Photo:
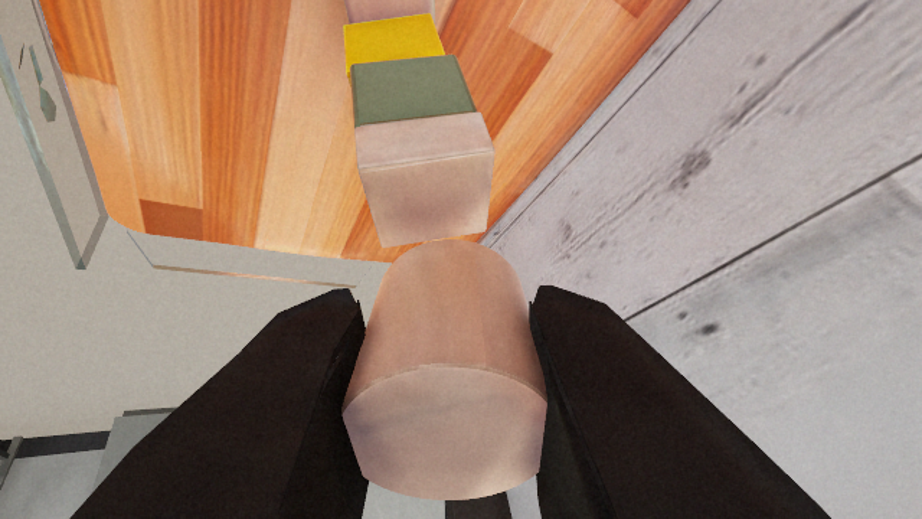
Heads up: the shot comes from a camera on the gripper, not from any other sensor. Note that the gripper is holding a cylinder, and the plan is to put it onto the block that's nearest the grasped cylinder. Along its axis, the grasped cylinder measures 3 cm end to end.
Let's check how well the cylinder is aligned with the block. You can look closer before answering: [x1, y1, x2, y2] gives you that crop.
[200, 79, 640, 519]
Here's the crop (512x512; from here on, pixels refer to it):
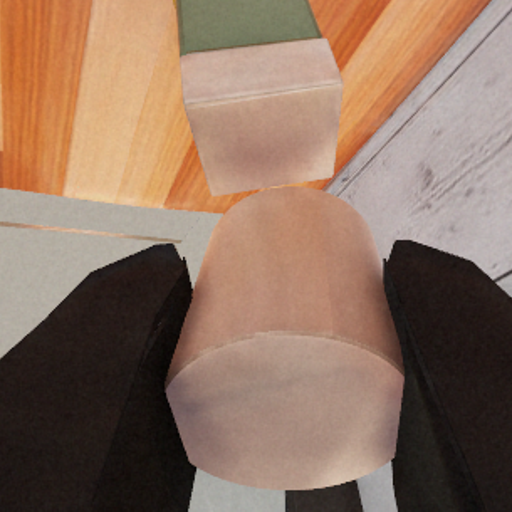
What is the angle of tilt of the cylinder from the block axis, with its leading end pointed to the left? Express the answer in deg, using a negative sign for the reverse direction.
-8
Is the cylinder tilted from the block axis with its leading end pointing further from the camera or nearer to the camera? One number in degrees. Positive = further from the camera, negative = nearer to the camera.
27
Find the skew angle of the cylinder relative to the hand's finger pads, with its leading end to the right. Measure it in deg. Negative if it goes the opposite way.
0
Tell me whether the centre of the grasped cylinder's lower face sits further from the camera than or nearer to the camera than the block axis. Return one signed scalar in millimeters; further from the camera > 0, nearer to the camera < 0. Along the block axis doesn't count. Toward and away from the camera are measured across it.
-0.6
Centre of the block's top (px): (270, 147)
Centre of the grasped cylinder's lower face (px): (292, 259)
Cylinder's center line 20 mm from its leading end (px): (291, 352)
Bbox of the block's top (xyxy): [181, 82, 345, 199]
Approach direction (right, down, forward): [-0.20, -0.82, 0.54]
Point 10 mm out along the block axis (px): (278, 185)
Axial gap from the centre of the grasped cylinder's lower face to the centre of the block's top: 26.6 mm
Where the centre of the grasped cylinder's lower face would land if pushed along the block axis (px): (268, 146)
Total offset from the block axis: 0.6 mm
